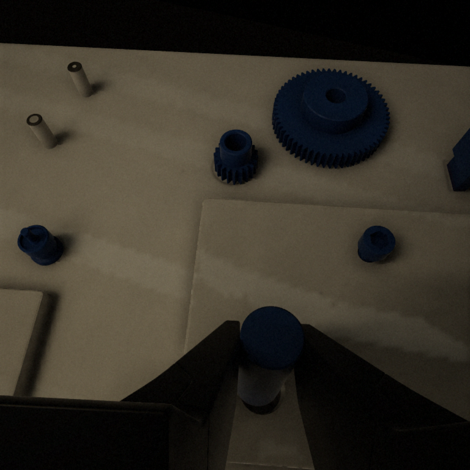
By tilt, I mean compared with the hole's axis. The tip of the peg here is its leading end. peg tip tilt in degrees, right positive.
-2

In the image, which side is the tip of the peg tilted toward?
Left

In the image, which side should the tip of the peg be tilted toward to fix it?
Right

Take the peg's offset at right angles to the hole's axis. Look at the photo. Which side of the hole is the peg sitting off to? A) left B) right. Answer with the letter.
A

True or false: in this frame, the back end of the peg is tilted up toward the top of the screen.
True

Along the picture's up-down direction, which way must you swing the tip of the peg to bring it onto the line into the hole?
Upward

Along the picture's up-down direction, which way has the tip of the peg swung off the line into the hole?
Downward

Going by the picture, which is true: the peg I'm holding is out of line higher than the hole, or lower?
higher

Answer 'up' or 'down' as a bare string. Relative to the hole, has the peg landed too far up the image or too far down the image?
up

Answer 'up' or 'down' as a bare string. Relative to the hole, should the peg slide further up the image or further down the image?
down
